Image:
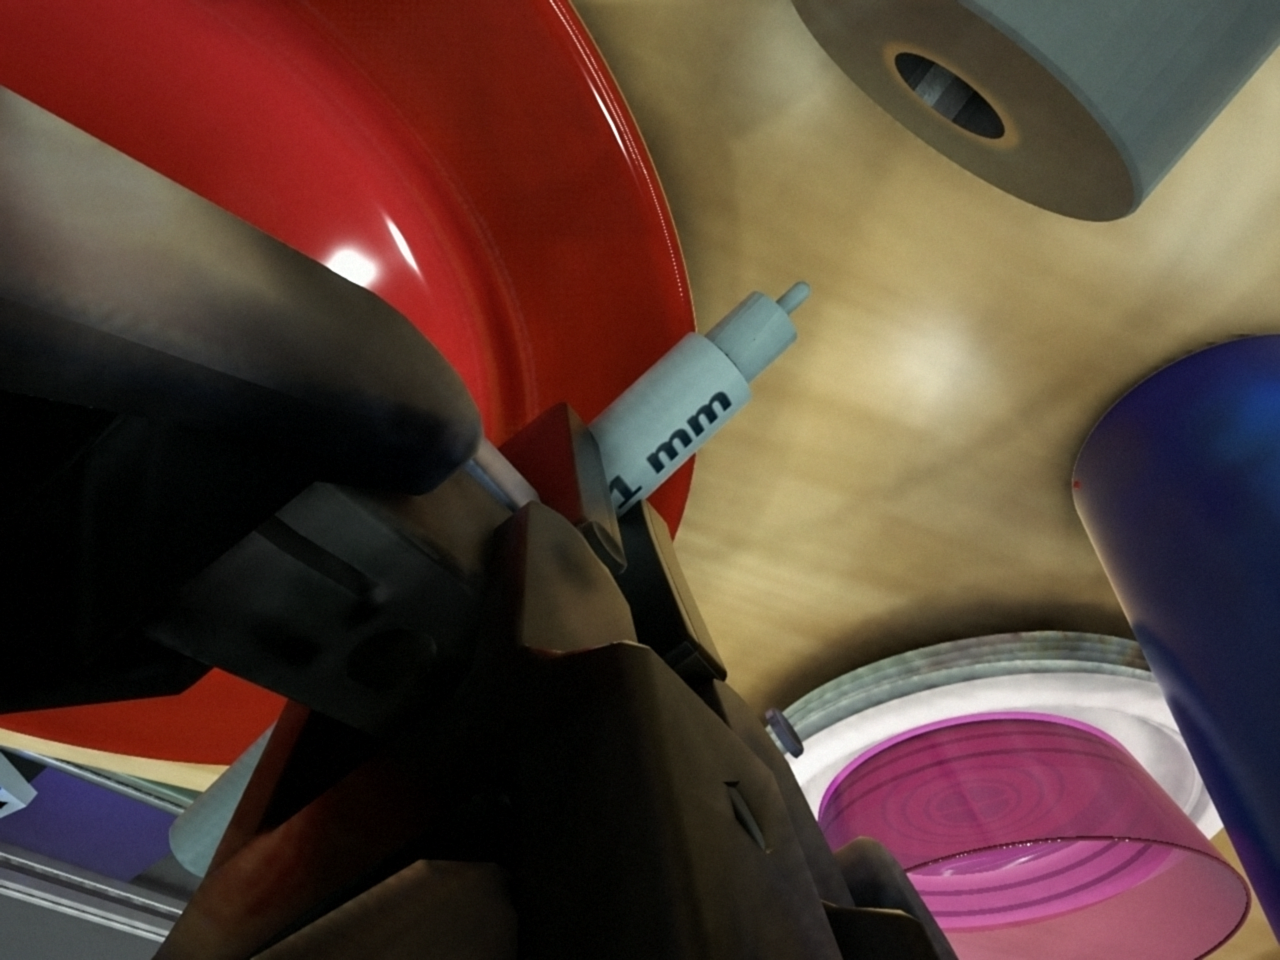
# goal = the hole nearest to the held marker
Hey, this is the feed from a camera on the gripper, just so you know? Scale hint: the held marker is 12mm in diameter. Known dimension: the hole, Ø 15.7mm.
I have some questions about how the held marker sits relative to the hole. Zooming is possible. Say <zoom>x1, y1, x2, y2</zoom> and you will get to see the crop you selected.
<zoom>380, 0, 1120, 740</zoom>
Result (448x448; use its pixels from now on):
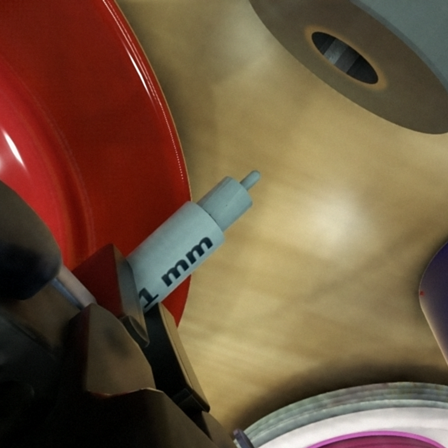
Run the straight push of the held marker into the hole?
Not yet. Tilt the held marker's rear end 9° to the right and 23° away from the viewer, pivoting on its leading end. Shift the held marker 6 mm toward the viewer. Then guide it straight in.
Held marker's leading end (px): (259, 172)
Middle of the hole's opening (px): (344, 58)
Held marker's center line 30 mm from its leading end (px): (160, 263)
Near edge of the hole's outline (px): (352, 47)
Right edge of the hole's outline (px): (376, 82)
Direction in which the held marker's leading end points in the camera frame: [0.73, -0.68, 0.11]
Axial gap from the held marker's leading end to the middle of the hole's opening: 26 mm
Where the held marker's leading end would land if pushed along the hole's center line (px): (339, 66)
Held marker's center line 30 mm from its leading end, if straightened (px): (178, 277)
